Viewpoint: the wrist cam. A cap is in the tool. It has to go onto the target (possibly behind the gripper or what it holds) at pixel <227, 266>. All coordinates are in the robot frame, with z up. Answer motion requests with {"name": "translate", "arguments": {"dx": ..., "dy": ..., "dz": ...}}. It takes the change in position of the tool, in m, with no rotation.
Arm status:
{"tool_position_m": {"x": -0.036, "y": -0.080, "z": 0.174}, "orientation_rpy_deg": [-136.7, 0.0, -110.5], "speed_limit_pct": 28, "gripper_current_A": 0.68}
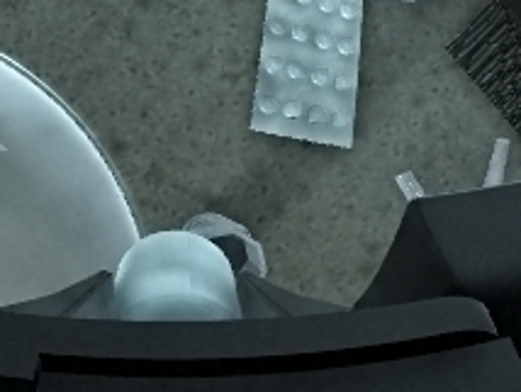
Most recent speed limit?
28%

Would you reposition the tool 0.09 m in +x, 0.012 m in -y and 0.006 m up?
{"name": "translate", "arguments": {"dx": 0.090, "dy": -0.012, "dz": 0.006}}
